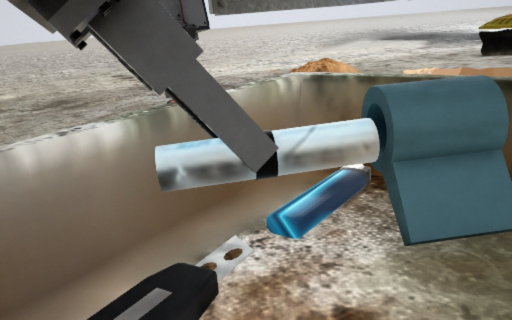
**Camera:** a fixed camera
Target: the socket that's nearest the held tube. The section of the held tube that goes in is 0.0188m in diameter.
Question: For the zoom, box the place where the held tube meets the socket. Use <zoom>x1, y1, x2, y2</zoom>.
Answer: <zoom>200, 30, 400, 230</zoom>
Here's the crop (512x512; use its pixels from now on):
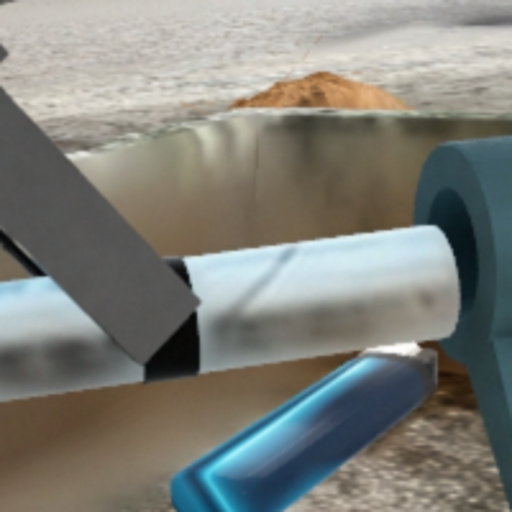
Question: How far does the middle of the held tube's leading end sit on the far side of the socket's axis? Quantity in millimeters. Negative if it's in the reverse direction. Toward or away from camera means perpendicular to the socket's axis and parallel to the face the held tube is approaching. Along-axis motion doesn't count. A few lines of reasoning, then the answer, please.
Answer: Leading end at [439, 281], socket at [451, 254]
Gap along the axis ≈ 0.9 mm
Pushed straight in, it lands at [444, 280]
Its miss has a component of 9.6 px farther from the camera
Scale that way ≈ 2.23 px/mm
Offset = 9.6 / 2.23 = 4.3 mm
Answer: 4.3
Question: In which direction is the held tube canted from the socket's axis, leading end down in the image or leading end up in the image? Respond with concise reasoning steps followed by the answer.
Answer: Leading end at [439, 281]
50 mm back along its center line: [140, 324]
If it were straight, that would be at [140, 315]
The difference has a component of 9.1 px down in the image
At about 6.21 px/mm, that's 9.1 / 6.21 = 1.5 mm
Its back end leans asin(1.5 / 50) = 2° that way, so its leading end points up in the image
Answer: Up
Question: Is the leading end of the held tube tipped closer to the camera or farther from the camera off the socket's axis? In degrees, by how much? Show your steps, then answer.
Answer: If it were straight, the held tube would be seen about 70° from end-on
It's seen about 71° from end-on
Its back end leans 71 - 70 = 1° farther from the camera, so its leading end points closer to the camera
Answer: Closer, 1 degree
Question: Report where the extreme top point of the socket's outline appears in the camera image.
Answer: [444, 187]
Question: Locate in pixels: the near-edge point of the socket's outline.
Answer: [477, 251]
